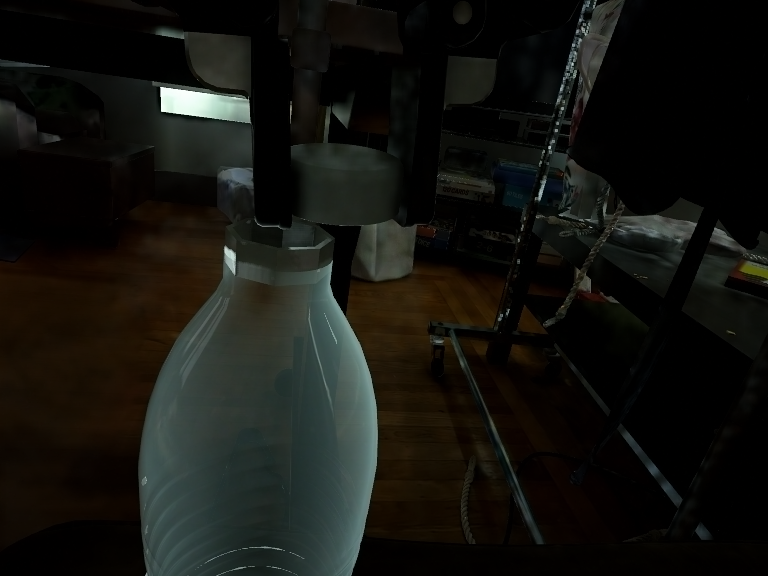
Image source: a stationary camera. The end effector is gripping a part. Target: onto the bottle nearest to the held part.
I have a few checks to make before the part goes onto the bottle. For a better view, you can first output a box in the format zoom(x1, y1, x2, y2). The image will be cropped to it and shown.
zoom(170, 80, 550, 460)
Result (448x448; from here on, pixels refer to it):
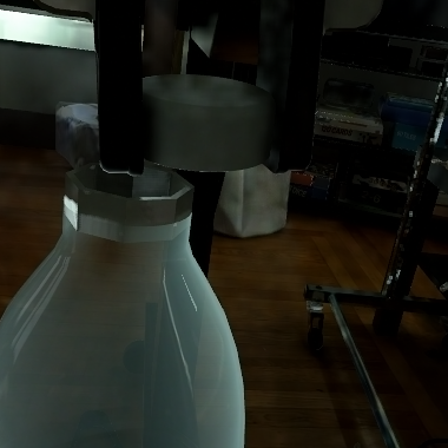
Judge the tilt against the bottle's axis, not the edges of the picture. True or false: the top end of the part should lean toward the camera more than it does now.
False
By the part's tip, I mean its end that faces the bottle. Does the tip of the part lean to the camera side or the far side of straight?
It leans to the far side, by 5.0°.
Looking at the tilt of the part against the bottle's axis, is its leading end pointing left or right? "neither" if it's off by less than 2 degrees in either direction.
Right
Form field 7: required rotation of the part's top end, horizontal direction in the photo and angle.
Right, 2.9°
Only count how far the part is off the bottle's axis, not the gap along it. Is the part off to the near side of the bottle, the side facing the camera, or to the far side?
far
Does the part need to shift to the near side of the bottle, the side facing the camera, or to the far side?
near
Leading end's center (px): [199, 146]
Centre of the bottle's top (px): [131, 179]
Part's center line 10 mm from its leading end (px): [202, 98]
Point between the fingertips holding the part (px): [200, 161]
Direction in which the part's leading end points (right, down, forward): [-0.10, 0.88, 0.46]
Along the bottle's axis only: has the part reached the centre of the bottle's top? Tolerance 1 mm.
No
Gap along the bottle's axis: 6.1 mm
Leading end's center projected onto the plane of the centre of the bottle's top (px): [196, 174]
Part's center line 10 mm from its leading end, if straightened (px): [205, 98]
